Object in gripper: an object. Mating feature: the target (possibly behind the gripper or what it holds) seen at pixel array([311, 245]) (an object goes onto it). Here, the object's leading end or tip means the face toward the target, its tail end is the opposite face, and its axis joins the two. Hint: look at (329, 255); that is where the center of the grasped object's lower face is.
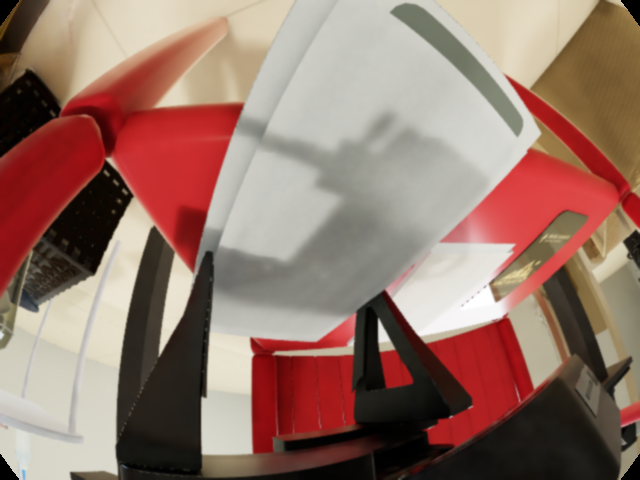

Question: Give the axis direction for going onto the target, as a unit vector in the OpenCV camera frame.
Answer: [-0.13, -0.78, 0.61]
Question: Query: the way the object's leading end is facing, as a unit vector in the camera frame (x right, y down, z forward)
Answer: [-0.15, -0.75, 0.65]
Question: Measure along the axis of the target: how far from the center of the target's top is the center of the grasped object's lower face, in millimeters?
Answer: 5 mm
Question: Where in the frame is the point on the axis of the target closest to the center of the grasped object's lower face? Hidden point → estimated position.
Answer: (312, 256)
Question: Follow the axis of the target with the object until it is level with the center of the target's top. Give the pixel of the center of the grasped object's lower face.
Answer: (327, 245)
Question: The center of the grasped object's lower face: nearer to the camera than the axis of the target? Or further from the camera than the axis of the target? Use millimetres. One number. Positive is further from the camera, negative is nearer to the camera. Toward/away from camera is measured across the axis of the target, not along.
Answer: 1
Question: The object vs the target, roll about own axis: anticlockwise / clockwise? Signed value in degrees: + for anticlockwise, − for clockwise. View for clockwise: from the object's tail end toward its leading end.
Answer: -1
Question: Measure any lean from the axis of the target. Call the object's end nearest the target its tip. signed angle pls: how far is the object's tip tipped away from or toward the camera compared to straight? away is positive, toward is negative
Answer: +3°
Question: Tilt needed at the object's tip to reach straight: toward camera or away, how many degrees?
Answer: Toward, 3°
